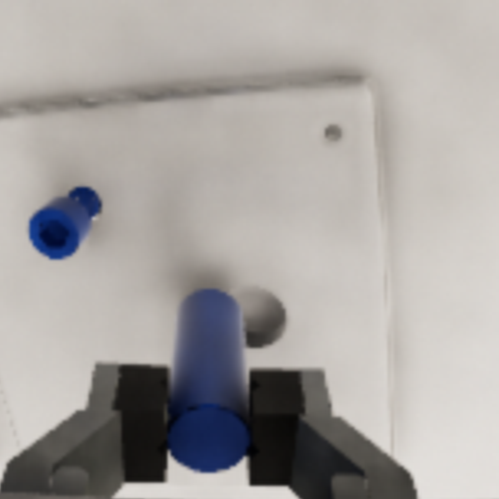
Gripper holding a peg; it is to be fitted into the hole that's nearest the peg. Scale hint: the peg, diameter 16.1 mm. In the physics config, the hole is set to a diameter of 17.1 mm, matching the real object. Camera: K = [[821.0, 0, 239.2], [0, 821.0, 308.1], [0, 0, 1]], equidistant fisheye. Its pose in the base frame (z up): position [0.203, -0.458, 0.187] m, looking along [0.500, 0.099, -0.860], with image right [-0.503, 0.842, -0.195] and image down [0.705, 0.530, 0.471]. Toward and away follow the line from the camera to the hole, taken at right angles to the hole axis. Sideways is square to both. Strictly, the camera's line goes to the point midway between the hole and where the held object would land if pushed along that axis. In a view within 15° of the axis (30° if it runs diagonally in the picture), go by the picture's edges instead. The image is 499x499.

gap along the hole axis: 7 mm
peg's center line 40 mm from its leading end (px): [208, 413]
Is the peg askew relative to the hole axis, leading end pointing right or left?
left
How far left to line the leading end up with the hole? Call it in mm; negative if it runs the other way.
-9
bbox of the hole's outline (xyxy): [217, 286, 286, 348]
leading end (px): [209, 318]
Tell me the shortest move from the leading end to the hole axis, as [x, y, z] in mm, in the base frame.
[-2.3, 9.2, 0.0]
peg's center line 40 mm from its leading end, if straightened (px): [163, 415]
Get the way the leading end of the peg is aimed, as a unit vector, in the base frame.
[0.14, -0.18, -0.97]
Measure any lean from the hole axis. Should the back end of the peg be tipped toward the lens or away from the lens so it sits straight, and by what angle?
Away from the lens, 6°
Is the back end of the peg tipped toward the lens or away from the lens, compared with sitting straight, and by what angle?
Toward the lens, 6°
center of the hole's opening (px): [251, 317]
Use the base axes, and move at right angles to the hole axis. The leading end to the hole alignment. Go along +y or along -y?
+y
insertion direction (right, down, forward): [0.20, -0.47, 0.86]
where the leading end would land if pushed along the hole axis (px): [215, 304]
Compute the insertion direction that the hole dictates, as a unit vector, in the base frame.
[0.00, 0.00, -1.00]
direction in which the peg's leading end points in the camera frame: [-0.03, -0.46, 0.89]
